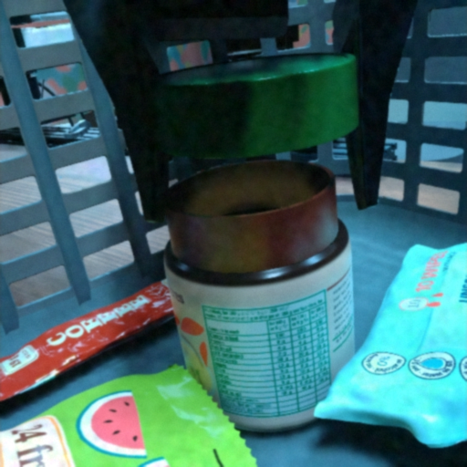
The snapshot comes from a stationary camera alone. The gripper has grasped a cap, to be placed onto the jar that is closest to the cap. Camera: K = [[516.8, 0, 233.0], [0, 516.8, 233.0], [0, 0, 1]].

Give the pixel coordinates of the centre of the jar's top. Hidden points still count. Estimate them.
[247, 184]
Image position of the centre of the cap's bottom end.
[255, 130]
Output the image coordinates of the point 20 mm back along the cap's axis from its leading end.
[249, 68]
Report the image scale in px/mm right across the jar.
2.9
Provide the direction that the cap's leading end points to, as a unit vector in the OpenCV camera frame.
[0.12, 0.91, 0.39]
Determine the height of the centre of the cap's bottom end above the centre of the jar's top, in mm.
17.5 mm
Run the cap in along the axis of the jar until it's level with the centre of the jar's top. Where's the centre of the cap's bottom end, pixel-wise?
[261, 180]
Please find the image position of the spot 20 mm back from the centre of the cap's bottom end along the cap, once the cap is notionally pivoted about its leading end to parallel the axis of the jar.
[248, 68]
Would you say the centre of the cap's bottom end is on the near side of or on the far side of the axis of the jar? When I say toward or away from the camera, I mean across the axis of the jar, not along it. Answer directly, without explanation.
far side
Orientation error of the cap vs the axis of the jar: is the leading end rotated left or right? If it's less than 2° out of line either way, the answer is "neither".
neither
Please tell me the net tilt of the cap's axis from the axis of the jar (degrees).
0.9°
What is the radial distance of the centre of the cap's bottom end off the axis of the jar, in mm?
5.6 mm
